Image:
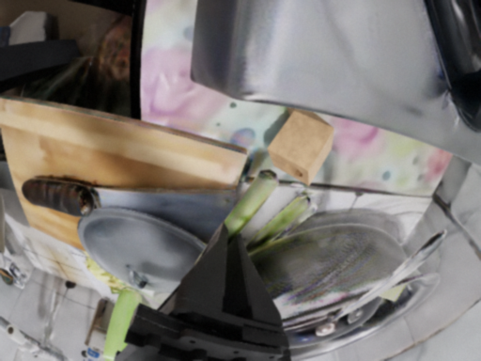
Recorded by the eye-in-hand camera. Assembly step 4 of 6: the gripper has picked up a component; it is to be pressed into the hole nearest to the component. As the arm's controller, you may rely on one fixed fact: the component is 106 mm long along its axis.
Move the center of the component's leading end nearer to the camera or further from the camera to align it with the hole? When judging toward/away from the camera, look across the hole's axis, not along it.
further

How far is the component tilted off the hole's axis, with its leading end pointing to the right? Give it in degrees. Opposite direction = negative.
1

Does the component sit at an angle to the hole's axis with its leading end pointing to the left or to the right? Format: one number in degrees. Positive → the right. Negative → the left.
1

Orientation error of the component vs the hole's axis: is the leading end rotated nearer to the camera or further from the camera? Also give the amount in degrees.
15 degrees nearer

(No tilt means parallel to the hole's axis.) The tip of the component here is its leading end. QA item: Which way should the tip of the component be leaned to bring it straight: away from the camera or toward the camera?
The tip should be leaned 15° away from the camera.

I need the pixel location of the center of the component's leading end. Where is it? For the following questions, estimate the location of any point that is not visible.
(273, 171)

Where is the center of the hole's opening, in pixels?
(293, 170)

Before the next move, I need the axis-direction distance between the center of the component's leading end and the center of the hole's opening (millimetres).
11.8

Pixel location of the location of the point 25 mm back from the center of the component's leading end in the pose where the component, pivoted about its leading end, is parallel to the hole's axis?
(252, 201)

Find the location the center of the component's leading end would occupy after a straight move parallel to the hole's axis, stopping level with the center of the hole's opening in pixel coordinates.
(282, 158)
